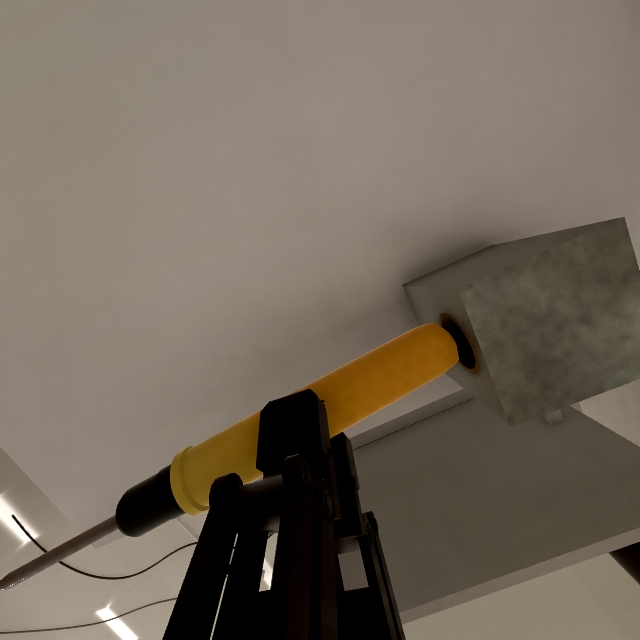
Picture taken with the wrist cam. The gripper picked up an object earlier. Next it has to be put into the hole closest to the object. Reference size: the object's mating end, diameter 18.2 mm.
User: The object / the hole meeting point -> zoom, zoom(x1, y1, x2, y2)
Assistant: zoom(300, 240, 500, 440)
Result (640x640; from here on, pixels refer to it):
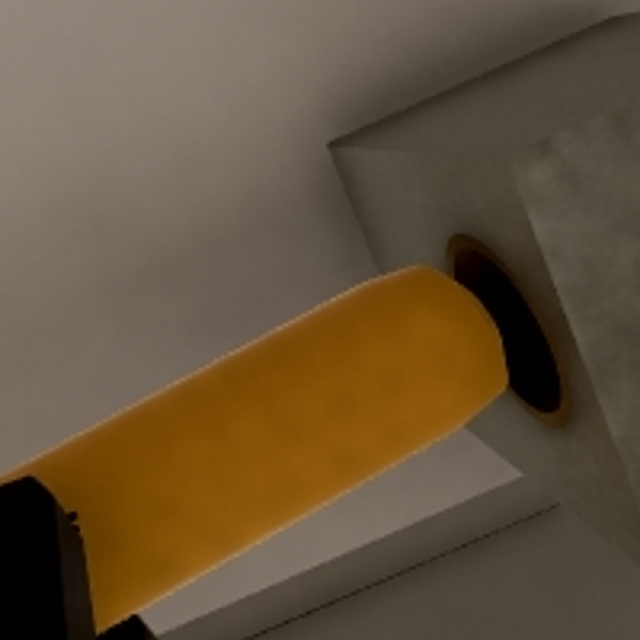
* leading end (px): (469, 320)
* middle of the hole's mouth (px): (503, 329)
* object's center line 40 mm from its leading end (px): (147, 497)
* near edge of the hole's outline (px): (534, 317)
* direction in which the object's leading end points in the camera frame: [0.88, -0.47, 0.04]
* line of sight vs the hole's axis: 72.1°
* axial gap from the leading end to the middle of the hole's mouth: 3 mm
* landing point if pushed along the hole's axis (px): (498, 308)
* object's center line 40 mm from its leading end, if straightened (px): (132, 460)
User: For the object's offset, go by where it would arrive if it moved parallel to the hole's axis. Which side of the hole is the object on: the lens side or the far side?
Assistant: the lens side
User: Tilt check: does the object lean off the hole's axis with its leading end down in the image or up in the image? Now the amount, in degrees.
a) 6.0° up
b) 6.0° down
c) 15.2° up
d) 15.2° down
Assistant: a
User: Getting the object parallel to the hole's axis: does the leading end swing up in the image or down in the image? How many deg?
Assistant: down, 6.0°
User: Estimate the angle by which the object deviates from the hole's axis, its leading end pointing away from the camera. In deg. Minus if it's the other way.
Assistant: 6.4
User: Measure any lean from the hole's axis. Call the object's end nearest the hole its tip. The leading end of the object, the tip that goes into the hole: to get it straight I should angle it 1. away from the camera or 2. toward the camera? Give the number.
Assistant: 2
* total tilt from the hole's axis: 8.8°
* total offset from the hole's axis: 3 mm
